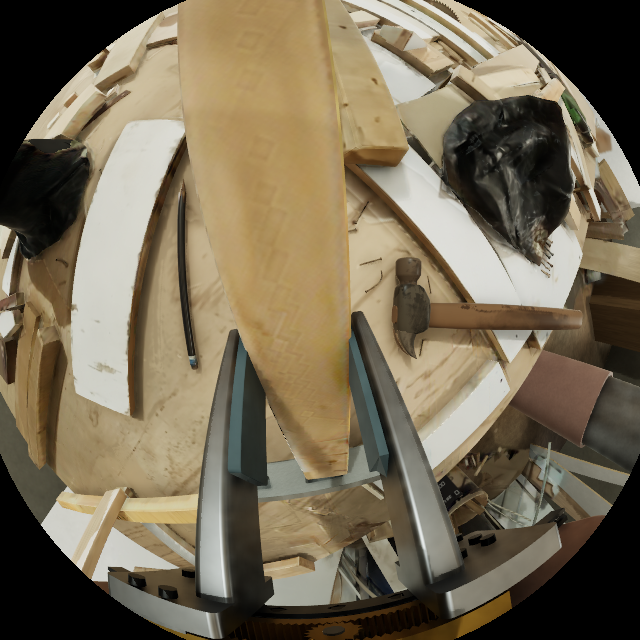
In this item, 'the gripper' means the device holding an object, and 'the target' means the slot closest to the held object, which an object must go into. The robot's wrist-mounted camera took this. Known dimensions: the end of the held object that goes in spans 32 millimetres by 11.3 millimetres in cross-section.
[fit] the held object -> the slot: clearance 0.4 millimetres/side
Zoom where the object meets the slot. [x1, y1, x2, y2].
[270, 420, 370, 520]
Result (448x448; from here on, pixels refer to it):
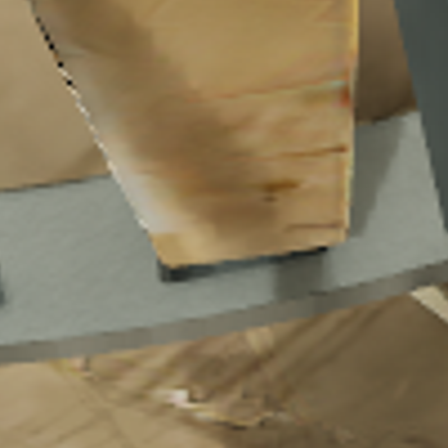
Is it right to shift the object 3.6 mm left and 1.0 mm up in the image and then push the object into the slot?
Not yet. Tilt the object's tail end 5.1 degrees down in the image, pivoting on its leading end. Roll it 4.2 degrees counterclockwise, as seen from its tail end. Then make that move, and push it straight in.
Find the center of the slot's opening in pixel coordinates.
(239, 240)
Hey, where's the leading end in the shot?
(252, 228)
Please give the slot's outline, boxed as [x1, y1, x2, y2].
[149, 194, 329, 285]
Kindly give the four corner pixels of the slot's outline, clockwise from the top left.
(149, 228), (315, 194), (329, 251), (160, 285)
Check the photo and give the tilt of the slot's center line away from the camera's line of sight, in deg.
10.3
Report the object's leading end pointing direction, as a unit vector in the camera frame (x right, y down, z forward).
[0.08, 0.78, 0.62]
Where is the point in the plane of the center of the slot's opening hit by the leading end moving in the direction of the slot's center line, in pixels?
(258, 245)
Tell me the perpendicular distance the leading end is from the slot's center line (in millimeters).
3.8
